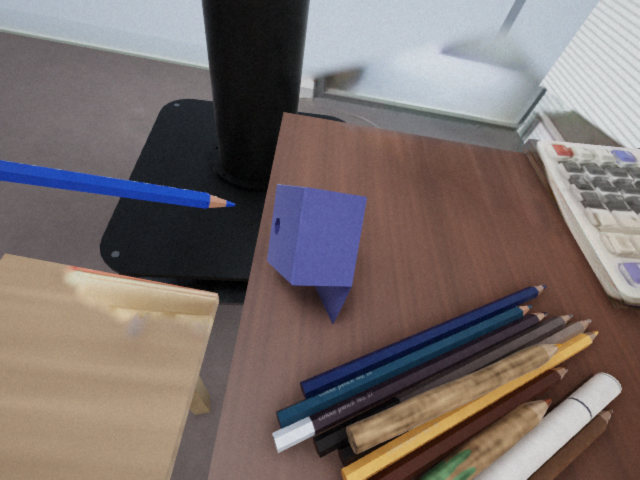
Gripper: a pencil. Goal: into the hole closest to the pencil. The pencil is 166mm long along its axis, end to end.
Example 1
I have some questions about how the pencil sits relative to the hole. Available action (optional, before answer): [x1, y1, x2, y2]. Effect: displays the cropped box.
[120, 150, 290, 320]
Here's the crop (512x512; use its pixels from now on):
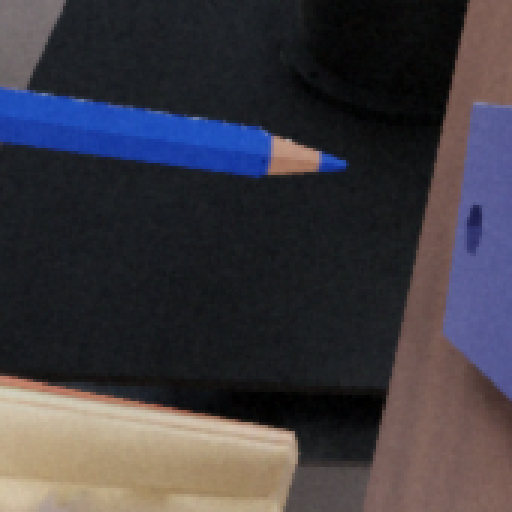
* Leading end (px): (345, 165)
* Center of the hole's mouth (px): (473, 229)
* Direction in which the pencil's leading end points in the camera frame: [0.88, 0.10, 0.47]
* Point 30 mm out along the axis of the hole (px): (262, 207)
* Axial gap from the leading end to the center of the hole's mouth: 18.3 mm
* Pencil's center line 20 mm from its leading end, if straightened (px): (198, 146)
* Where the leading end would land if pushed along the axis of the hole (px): (465, 180)

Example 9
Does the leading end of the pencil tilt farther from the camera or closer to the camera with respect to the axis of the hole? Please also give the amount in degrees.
3° farther

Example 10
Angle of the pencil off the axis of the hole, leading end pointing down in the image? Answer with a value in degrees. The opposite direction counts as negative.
1

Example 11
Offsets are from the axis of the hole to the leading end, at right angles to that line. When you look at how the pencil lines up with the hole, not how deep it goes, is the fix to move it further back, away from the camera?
No

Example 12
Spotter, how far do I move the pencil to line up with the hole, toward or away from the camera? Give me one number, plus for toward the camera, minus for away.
+6.7 mm
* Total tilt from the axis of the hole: 3°
